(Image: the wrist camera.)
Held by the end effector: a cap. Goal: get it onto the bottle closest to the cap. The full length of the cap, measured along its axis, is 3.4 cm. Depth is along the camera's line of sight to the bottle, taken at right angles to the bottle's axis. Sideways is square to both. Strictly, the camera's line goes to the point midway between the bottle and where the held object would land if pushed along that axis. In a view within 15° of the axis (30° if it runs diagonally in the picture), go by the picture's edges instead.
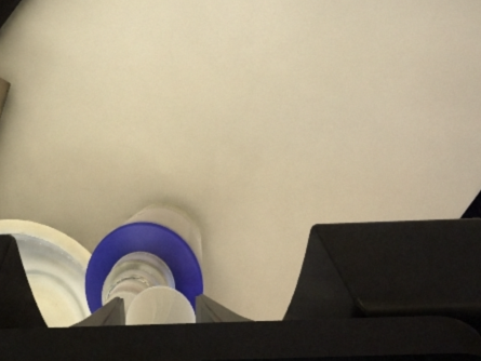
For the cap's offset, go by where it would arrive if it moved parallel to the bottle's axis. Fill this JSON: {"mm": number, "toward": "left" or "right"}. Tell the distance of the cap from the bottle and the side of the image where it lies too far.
{"mm": 10.8, "toward": "right"}
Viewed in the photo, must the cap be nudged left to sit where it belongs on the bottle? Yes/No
Yes
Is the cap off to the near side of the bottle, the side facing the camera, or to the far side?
near
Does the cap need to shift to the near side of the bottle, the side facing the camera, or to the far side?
far
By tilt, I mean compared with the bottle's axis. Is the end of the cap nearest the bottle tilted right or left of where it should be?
left
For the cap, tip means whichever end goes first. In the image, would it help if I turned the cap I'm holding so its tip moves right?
Yes
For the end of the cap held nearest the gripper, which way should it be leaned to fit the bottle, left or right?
left
